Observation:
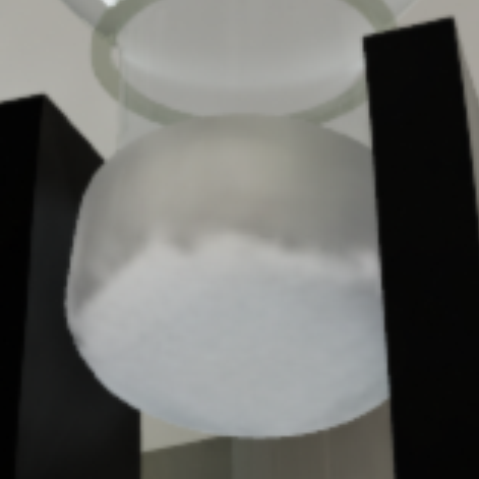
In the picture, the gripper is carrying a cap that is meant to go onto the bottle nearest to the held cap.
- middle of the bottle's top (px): (249, 159)
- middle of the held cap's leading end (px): (252, 236)
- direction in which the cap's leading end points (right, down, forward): [0.05, -0.58, 0.82]
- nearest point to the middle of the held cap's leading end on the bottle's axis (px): (252, 235)
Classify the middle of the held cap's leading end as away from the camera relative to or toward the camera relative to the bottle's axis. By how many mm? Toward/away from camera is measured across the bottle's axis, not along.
0 mm
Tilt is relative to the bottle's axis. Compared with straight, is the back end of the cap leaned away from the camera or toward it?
Toward the camera
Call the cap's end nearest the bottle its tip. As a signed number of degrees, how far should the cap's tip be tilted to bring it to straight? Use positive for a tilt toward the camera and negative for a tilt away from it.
+16°
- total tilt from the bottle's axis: 17°
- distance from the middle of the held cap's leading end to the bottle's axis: 0 mm
